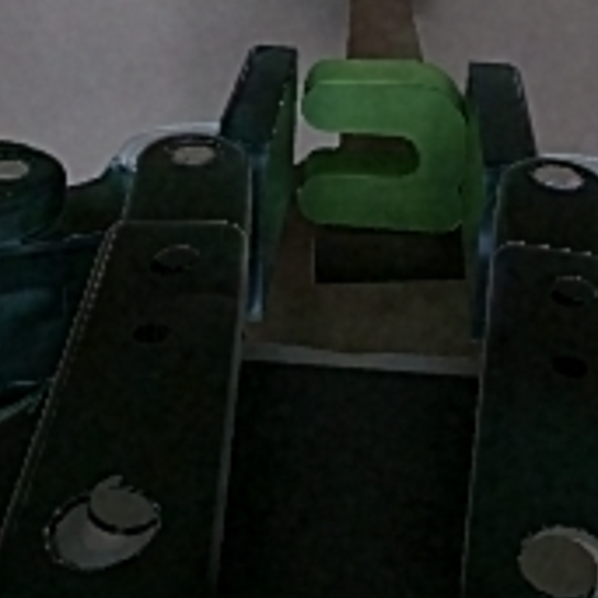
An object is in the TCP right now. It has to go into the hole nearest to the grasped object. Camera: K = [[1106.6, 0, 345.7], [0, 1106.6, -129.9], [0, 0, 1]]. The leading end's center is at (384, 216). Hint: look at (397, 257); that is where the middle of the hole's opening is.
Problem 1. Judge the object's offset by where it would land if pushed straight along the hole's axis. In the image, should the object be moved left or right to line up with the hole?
Right
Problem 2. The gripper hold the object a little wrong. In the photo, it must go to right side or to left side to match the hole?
Right side
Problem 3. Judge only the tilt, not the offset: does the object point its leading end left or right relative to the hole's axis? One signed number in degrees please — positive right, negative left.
-1
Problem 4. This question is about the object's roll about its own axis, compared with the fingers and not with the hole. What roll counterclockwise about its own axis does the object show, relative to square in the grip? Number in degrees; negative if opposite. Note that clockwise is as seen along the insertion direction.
+1
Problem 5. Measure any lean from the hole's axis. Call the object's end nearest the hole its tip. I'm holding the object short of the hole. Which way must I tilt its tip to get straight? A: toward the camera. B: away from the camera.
B
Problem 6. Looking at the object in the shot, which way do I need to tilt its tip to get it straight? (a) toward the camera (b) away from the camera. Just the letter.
b
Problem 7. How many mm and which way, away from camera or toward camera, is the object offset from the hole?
3.2 mm away from the camera.
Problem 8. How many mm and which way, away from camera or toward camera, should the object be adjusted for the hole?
3.2 mm toward the camera.
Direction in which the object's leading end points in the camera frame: [0.00, 0.97, 0.23]
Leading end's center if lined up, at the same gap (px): (397, 233)
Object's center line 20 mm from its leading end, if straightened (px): (382, 110)
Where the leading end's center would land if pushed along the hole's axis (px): (385, 240)
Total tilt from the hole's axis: 14°
